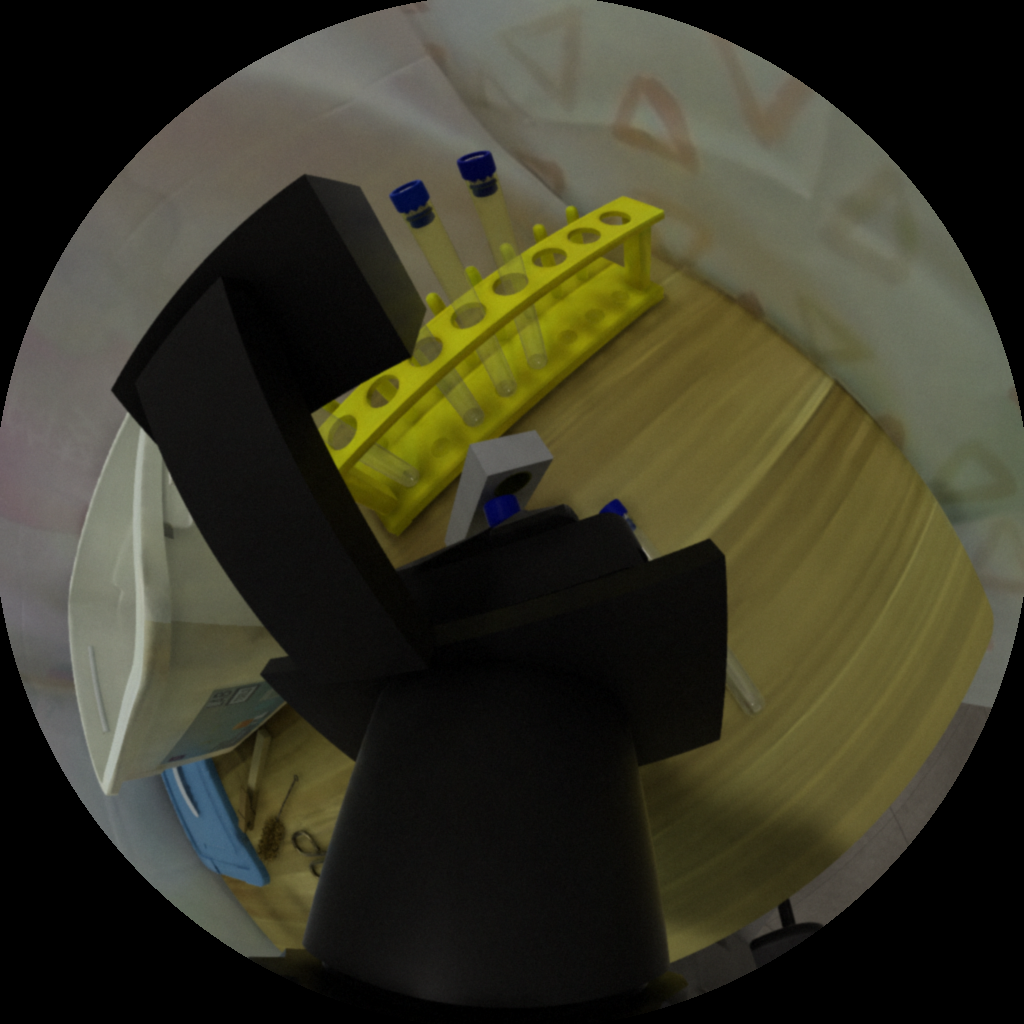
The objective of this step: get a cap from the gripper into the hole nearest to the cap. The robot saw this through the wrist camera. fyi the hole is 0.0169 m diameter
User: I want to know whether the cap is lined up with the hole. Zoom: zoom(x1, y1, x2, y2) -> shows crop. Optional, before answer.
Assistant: zoom(460, 440, 560, 540)
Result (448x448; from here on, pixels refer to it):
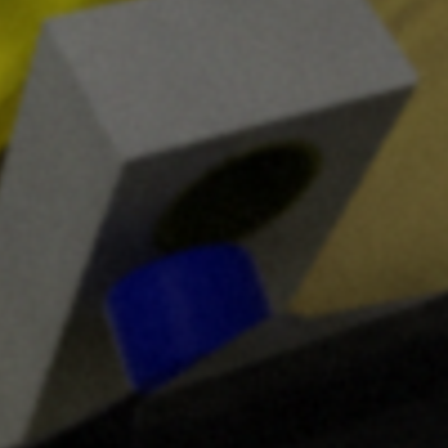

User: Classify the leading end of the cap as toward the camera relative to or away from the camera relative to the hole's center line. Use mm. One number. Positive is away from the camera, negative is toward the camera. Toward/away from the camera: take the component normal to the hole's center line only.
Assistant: 2.5

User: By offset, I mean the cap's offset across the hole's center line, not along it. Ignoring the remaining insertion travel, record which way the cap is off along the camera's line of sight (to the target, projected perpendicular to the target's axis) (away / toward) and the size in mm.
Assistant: Away, 2.5 mm

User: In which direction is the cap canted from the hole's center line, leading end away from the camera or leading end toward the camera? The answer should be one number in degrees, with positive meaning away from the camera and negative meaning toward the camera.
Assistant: -6

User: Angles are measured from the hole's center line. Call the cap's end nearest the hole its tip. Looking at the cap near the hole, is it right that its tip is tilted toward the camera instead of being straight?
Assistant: Yes
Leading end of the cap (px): [177, 275]
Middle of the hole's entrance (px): [238, 200]
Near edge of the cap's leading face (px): [162, 256]
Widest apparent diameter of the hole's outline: 170 px
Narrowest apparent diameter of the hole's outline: 70 px
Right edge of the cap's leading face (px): [252, 248]
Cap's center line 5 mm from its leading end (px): [193, 321]
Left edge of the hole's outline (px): [164, 242]
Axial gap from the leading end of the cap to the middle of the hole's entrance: 2.8 mm
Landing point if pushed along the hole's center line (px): [165, 253]
